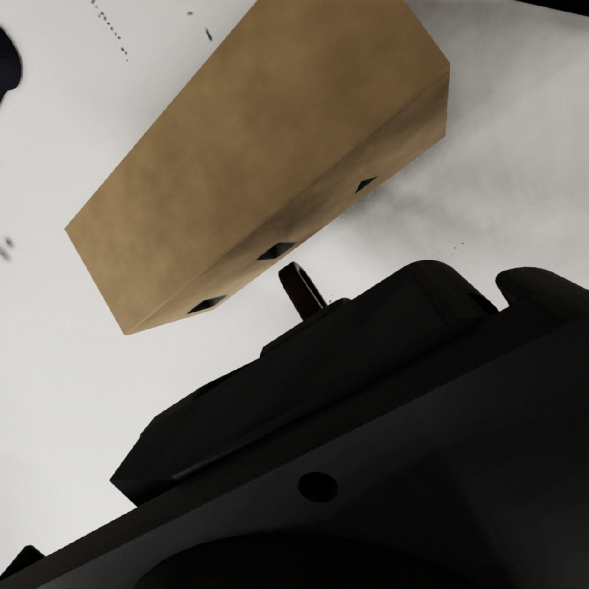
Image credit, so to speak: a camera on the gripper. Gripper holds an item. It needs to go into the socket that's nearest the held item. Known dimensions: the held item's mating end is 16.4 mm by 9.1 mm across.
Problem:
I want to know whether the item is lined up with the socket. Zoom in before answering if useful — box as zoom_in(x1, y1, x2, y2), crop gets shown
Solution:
zoom_in(230, 230, 330, 330)
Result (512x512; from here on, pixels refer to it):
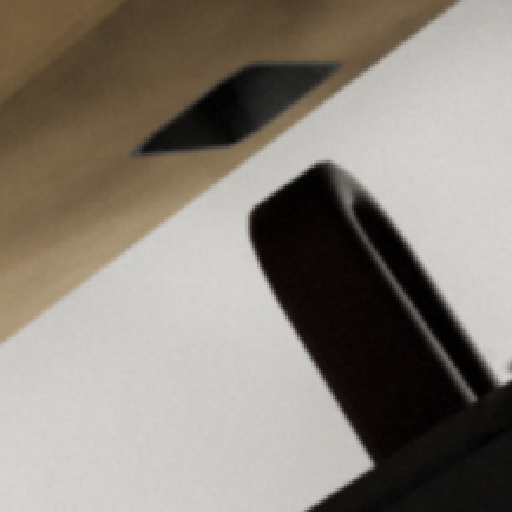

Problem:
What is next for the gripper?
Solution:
Turn the item 8° counterclockwise, as seen from its back end. Move the item 2 mm toward the camera. Then slide it straight in.

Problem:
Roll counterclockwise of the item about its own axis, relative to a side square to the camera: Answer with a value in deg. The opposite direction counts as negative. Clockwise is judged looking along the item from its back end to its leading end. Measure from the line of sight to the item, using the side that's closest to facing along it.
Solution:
14

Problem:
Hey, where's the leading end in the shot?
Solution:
(290, 181)

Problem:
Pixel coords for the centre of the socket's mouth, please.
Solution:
(241, 108)

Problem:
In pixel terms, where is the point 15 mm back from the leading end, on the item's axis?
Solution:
(391, 344)

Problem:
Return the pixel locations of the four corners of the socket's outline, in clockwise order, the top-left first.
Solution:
(130, 154), (244, 65), (342, 65), (238, 144)

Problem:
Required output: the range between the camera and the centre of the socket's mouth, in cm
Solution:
13.9 cm

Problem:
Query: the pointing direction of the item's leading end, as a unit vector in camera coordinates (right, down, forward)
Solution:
[-0.52, -0.84, 0.11]

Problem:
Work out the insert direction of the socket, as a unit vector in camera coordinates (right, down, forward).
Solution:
[-0.53, -0.84, 0.09]

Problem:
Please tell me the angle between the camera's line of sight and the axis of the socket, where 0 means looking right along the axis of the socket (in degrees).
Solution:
77°

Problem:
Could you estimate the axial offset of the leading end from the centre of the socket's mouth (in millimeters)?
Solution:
7 mm

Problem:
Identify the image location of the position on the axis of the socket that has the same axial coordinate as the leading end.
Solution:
(285, 179)

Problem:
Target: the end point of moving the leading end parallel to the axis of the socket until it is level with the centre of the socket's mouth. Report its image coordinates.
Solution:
(245, 111)
